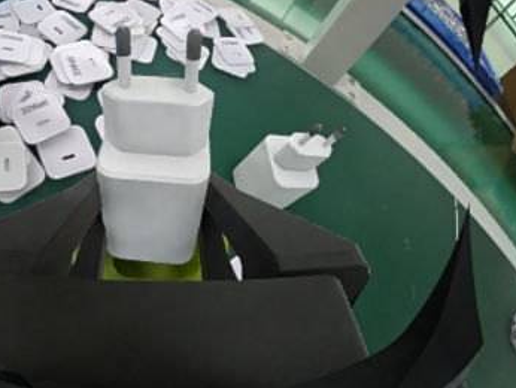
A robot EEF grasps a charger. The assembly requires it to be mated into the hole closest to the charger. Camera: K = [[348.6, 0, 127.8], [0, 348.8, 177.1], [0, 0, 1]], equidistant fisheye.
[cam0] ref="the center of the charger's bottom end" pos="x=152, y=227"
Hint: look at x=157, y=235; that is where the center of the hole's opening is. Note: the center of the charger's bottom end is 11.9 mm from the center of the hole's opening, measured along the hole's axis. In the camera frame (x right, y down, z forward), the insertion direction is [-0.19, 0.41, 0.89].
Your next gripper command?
Tilt the charger's back end 12.1° right and 19.9° down in the image, pivoting on its leading end. Roll it 9.3° counterclockwise, as seen from its back end. Shift the charger 5.2 mm right. Then push it straight in.

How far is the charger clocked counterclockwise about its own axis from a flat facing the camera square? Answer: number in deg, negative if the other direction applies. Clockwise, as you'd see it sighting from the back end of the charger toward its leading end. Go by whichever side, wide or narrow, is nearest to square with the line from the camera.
-4.0

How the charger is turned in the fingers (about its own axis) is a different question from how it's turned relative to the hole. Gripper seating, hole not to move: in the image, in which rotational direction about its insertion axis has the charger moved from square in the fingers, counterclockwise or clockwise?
Clockwise

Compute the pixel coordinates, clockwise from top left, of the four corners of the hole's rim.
x=114, y=190, x=195, y=198, x=199, y=279, x=112, y=277

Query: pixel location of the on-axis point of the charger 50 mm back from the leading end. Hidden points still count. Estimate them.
x=156, y=124

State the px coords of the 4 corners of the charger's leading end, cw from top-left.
x=118, y=192, x=195, y=199, x=192, y=266, x=104, y=257

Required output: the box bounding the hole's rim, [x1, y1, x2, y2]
[112, 190, 199, 279]

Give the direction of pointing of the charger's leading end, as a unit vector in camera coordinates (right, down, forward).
[0.03, 0.71, 0.71]

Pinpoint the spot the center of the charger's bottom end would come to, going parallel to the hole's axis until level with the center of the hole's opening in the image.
x=145, y=234

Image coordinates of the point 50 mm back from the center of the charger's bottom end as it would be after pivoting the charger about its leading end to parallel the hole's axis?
x=200, y=173

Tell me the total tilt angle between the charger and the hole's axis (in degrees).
23.6°
